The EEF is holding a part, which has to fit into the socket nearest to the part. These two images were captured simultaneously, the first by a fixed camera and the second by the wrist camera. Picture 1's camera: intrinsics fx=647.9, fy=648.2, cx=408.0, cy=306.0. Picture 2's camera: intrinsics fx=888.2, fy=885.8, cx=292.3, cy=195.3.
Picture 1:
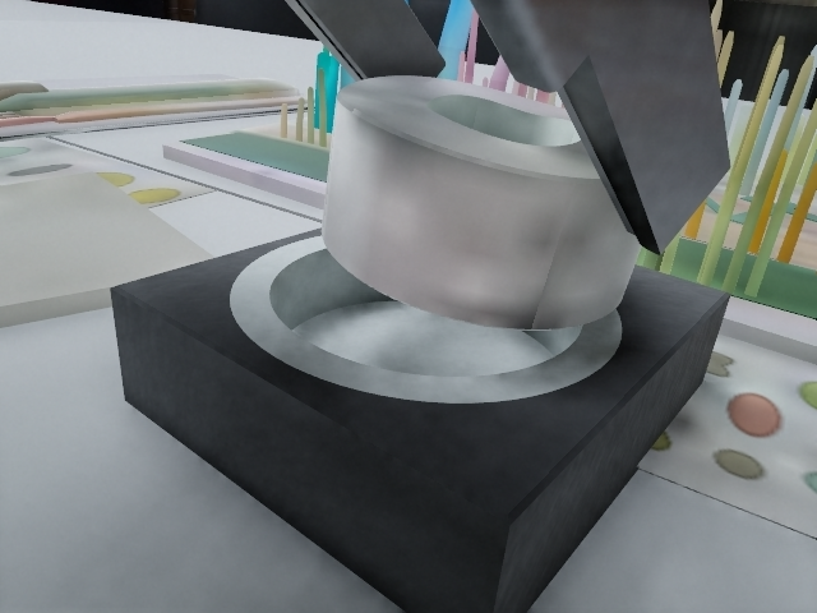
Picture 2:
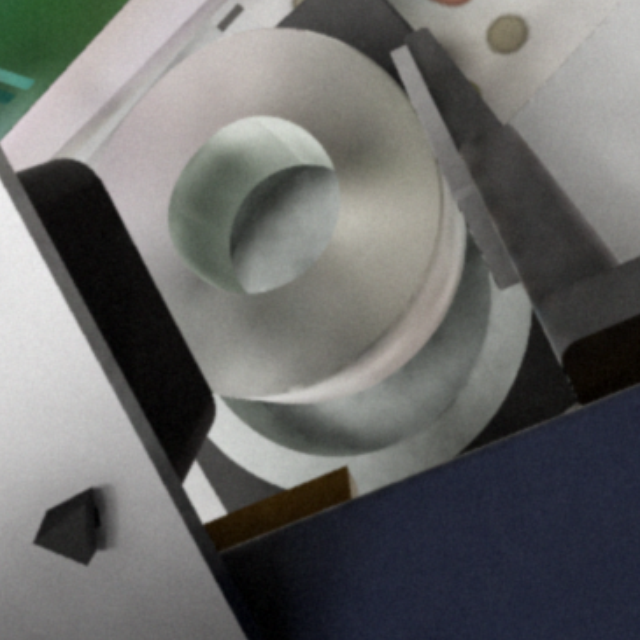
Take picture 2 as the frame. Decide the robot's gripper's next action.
Swing the part's rear end 5° down in the image and 3° away from the camera, pivoting on its leading end. Shift the part 0.90 cm down in the image and 0.55 cm toward the camera. Then guide it straight in.
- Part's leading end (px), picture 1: (472, 250)
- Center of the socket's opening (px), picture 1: (427, 293)
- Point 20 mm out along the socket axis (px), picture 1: (436, 204)
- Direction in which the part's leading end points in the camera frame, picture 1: [-0.17, 0.86, 0.48]
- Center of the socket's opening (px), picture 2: (329, 291)
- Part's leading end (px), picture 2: (302, 238)
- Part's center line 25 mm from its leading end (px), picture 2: (260, 209)
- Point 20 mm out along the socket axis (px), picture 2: (292, 283)
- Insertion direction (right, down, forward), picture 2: [0.39, 0.18, 0.91]
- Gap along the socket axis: 0.88 cm
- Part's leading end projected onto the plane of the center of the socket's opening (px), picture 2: (317, 244)
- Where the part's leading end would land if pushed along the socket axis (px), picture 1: (467, 287)
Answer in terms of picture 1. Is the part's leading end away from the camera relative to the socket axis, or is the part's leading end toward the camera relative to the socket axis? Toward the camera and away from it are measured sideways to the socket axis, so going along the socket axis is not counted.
Away
